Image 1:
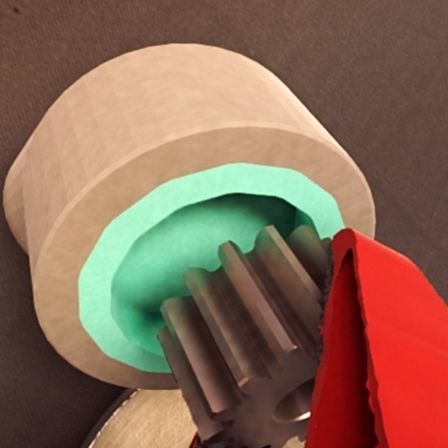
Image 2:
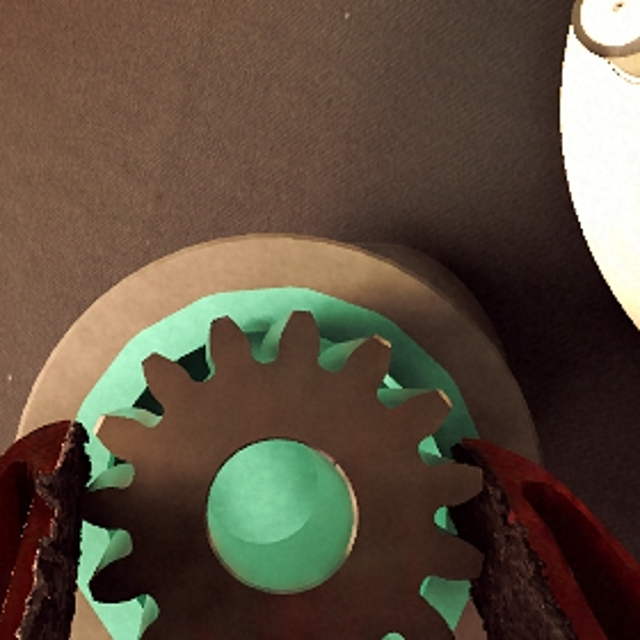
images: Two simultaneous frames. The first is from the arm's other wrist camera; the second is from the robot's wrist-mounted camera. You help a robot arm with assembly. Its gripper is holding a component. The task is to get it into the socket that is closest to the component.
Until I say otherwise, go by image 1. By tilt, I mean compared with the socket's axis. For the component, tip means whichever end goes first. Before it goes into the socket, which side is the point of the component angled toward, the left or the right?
It's angled toward the left.
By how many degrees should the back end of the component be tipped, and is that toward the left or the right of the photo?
3.9°, toward the left.
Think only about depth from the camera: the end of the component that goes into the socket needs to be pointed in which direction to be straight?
Away from the camera
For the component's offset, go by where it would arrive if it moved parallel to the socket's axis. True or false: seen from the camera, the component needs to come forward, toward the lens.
True
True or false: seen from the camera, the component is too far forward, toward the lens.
False
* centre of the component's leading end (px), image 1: x=252, y=302
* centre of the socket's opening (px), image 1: x=223, y=286
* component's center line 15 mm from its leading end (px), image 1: x=284, y=356
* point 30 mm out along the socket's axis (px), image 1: x=273, y=398
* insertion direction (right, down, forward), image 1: [-0.36, -0.71, 0.61]
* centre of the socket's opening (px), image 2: x=273, y=501
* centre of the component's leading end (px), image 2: x=260, y=484
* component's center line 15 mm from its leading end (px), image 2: x=271, y=500
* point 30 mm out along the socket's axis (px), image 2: x=299, y=572
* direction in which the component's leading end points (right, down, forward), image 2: [0.05, 0.13, 0.99]
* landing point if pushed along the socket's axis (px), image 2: x=257, y=473
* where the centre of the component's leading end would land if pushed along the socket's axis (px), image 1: x=242, y=281
